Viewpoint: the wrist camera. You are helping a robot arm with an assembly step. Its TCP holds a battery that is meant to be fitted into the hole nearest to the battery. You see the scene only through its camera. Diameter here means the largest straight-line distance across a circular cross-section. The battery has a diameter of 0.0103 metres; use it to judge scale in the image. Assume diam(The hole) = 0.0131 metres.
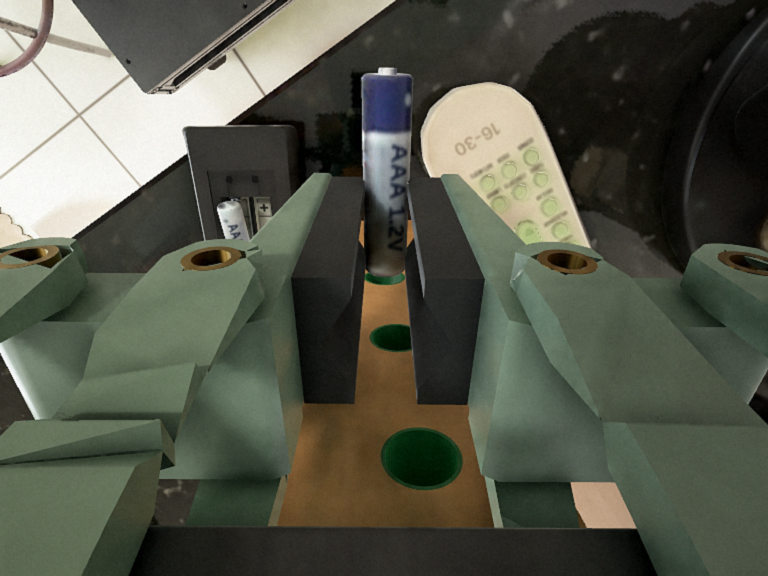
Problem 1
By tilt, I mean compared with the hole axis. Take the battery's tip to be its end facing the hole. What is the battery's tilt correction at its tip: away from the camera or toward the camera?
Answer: The tip needs 5° toward the camera.
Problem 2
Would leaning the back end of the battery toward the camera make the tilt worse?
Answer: Yes
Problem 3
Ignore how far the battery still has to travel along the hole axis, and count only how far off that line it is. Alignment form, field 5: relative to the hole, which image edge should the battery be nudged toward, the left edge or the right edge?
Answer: Right edge
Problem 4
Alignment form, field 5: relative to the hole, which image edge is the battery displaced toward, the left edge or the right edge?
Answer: Left edge
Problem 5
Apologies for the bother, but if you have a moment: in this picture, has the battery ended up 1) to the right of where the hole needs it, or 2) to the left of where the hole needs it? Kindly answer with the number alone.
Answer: 2
